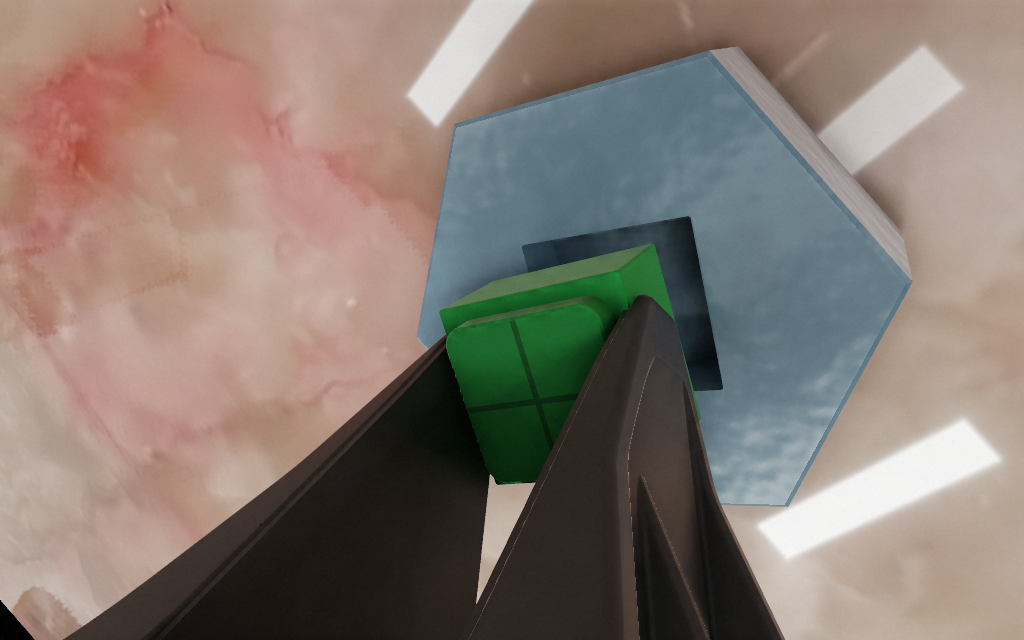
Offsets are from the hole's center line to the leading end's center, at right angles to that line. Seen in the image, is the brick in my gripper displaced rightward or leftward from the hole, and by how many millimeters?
Leftward, 1.9 mm

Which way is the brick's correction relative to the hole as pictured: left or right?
Right

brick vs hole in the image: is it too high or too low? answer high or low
low

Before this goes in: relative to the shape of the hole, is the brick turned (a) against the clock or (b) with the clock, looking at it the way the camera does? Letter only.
a

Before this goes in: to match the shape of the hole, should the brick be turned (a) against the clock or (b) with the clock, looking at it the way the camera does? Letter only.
b

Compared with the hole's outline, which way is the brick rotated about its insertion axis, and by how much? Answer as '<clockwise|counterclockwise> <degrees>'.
counterclockwise 4

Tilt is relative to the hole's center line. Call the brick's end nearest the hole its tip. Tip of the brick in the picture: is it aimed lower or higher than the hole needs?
lower

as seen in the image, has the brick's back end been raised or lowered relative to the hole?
it's been raised.

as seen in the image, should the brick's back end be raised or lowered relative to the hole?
it should be lowered.
